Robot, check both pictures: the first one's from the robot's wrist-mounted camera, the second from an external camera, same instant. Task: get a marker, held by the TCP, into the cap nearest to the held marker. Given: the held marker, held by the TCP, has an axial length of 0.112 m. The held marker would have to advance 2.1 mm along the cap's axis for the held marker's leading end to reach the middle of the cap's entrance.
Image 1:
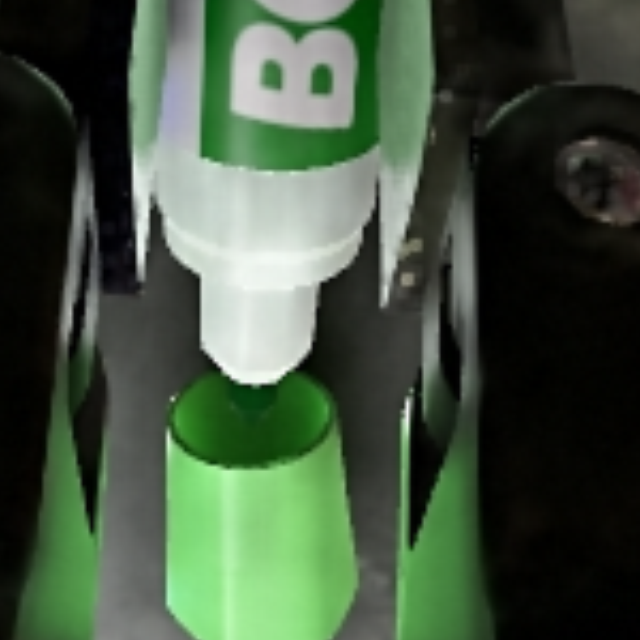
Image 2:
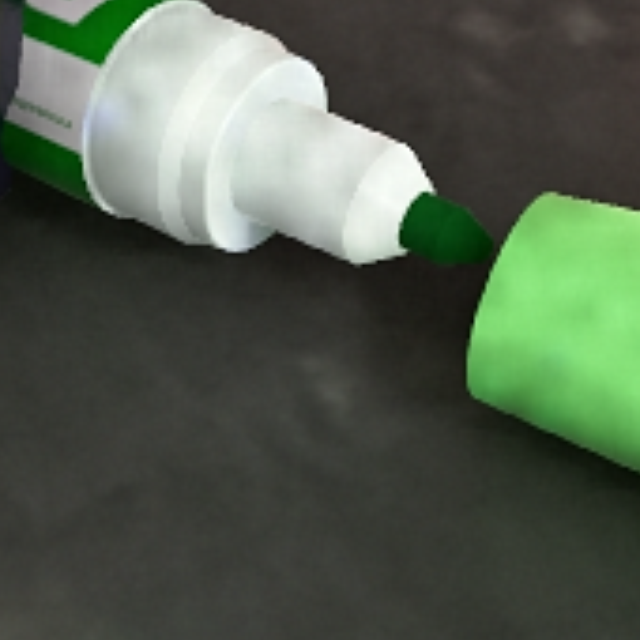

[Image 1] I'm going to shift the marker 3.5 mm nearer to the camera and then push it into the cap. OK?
Not yet. That move goes the wrong way. Tilt the marker's back end 5.6° to the left, pivoting on its leading end. Move the marker 3.5 mm further from the camera. Then push it straight in.
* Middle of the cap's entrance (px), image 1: (251, 413)
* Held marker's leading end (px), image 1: (250, 420)
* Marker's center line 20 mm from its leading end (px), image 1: (263, 225)
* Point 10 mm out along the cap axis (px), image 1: (245, 322)
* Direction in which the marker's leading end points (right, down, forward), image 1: [-0.04, 0.91, 0.42]
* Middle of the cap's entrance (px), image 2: (514, 297)
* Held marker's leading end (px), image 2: (489, 251)
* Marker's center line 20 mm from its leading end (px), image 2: (259, 154)
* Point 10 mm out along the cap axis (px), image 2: (388, 254)
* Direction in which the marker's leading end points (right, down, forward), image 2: [0.77, 0.43, -0.48]
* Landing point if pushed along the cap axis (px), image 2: (517, 260)
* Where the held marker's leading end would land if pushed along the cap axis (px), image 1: (252, 438)

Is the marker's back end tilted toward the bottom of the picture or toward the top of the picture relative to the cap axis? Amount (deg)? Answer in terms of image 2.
4.8° up
